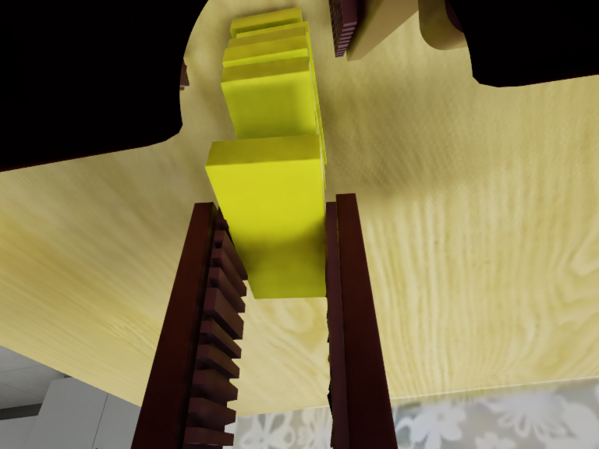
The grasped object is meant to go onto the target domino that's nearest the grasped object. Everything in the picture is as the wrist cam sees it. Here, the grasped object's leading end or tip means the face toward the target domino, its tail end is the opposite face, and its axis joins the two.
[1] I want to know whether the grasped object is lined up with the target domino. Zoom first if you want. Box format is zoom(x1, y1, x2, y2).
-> zoom(60, 0, 420, 360)
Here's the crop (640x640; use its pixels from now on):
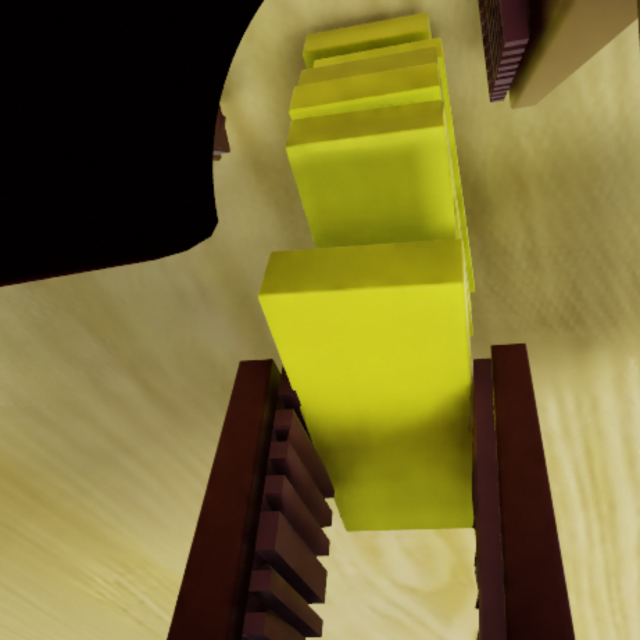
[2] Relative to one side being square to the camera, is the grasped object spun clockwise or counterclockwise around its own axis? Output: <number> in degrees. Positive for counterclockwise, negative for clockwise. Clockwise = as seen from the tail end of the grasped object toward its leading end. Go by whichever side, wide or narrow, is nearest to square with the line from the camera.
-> 11
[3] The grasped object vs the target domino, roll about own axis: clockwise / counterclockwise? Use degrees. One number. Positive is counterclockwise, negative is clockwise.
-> -1
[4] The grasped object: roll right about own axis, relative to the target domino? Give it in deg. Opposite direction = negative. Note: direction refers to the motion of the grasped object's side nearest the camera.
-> 1
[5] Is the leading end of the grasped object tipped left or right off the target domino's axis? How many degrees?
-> 3 deg right
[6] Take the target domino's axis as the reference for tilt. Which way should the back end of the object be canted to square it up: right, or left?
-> It should be canted right.
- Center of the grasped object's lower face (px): (395,390)
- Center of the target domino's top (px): (393,279)
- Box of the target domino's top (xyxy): [281, 124, 472, 387]
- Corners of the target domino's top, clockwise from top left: (281,146), (446,124), (472,375), (356,387)
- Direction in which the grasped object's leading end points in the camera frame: [0.03, -0.75, 0.66]
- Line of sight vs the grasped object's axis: 48 deg
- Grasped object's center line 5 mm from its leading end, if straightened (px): (394,420)
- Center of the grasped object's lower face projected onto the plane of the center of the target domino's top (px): (395,282)
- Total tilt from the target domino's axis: 3 deg
